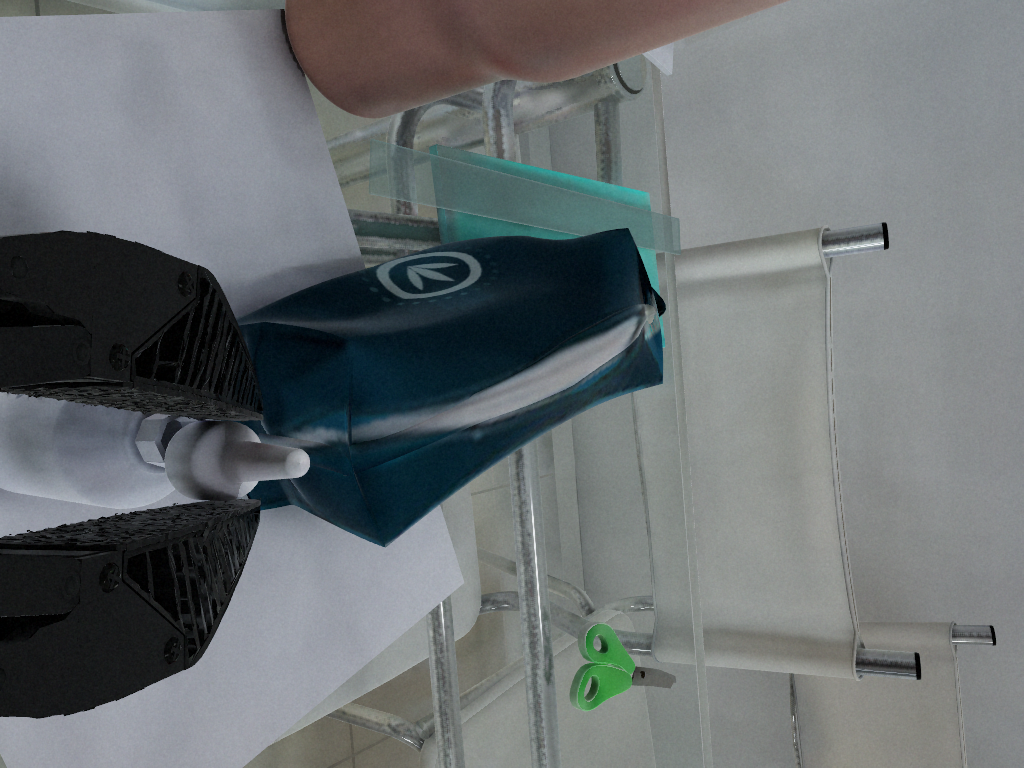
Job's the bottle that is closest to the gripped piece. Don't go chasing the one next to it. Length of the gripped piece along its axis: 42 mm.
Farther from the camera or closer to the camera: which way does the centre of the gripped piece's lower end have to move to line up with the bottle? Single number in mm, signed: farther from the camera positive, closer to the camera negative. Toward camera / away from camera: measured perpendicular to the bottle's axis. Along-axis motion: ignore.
-3.0
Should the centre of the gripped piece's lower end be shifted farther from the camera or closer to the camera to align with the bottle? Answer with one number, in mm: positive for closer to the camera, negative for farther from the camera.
3.0
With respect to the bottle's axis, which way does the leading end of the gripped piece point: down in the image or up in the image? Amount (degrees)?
0°
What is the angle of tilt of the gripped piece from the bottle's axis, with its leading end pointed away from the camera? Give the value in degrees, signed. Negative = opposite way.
-1
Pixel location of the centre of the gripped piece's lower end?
(201, 459)
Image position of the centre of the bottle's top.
(184, 439)
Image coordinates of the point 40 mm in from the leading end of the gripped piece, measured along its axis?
(293, 463)
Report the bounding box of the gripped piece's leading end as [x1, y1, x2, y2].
[162, 420, 237, 499]
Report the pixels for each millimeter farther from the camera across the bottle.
4.0
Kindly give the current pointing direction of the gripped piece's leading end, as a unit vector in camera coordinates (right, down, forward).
[-0.75, 0.05, 0.66]
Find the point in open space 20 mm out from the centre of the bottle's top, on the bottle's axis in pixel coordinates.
(224, 439)
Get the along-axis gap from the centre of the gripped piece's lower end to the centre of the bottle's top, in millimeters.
3.6 mm
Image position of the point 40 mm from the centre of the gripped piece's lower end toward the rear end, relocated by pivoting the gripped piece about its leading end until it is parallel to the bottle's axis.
(291, 464)
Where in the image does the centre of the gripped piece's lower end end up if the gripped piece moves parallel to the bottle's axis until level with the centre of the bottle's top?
(194, 459)
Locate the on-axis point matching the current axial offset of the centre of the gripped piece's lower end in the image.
(191, 439)
